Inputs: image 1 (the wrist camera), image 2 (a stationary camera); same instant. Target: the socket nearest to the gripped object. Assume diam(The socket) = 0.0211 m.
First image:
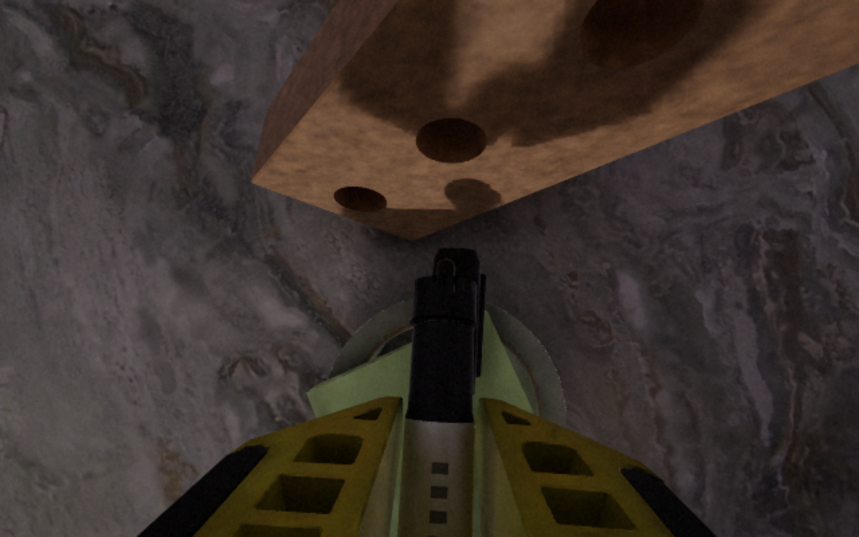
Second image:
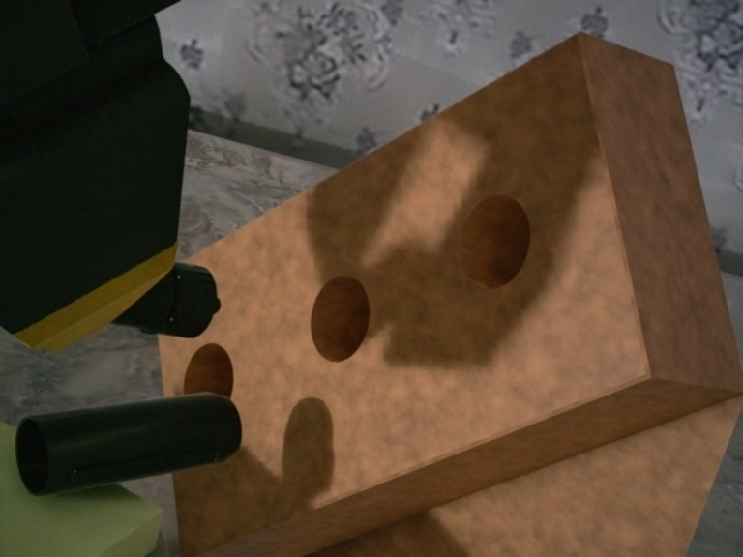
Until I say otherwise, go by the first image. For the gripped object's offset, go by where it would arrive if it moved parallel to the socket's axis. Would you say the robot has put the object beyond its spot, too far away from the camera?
Yes
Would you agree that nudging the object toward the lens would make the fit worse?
No
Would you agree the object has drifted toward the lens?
No
